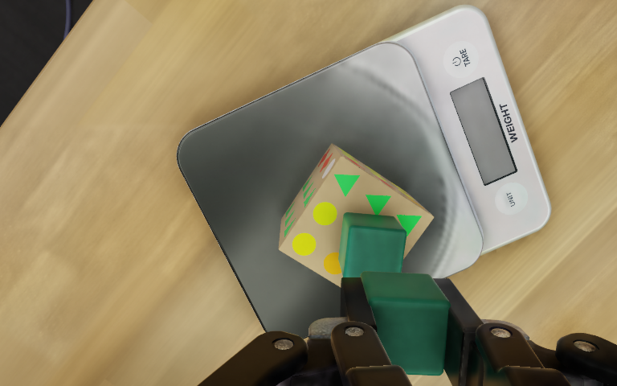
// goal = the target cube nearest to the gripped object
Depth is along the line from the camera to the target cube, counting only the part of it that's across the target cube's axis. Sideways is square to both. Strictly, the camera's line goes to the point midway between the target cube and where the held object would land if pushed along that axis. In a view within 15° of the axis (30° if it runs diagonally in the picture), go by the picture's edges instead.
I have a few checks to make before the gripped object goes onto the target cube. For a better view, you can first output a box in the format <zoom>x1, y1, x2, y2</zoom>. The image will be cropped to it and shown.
<zoom>300, 176, 510, 386</zoom>
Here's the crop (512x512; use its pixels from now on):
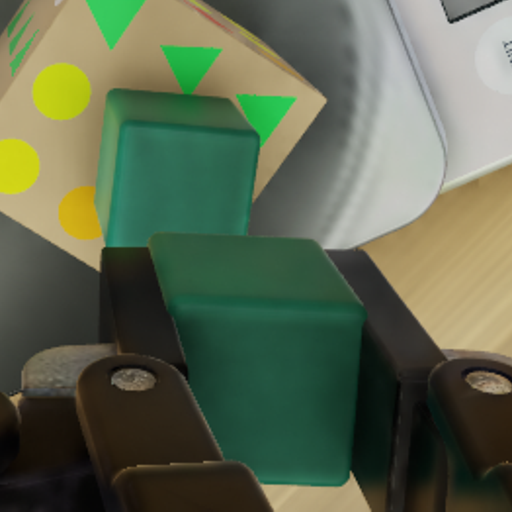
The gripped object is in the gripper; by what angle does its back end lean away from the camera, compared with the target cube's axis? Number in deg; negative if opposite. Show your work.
Leading end at (226, 312)
20 mm back along its center line: (253, 377)
If it were straight, that would be at (257, 380)
The difference has a component of 4.5 px nearer to the camera
At about 6.84 px/mm, that's 4.5 / 6.84 = 0.7 mm
Its back end leans asin(0.7 / 20) = 2° that way, so its leading end points further from the camera
So: -2
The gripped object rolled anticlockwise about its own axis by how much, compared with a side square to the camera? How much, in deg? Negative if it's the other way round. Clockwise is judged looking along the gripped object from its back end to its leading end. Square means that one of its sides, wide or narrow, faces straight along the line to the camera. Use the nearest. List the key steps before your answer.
Across its leading end, its midline runs from (141, 308) to (311, 316)
Square to the camera, that would run from (147, 344) to (306, 280)
So it's rolled about 26° clockwise
So: -26
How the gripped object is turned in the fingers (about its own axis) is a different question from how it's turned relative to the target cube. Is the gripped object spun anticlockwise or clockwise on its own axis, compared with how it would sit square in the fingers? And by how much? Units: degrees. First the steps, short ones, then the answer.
Across its leading end, its midline runs from (141, 308) to (311, 316)
Square in the fingers, that would run from (141, 311) to (311, 313)
So it's rolled about 2° clockwise
So: clockwise, 2°
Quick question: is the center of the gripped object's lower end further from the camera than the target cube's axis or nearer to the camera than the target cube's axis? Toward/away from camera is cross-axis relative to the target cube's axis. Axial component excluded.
further
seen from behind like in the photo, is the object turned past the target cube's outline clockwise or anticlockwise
anticlockwise
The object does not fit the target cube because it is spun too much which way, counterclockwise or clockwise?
counterclockwise
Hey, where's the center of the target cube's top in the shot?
(184, 196)
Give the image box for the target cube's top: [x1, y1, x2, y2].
[106, 122, 263, 268]
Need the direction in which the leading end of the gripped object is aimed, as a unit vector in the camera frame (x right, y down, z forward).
[0.00, -0.19, 0.98]
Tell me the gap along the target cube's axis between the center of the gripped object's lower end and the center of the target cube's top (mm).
34.8 mm
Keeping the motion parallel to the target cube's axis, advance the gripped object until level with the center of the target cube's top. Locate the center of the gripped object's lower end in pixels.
(185, 225)
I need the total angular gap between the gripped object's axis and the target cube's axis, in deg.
2°
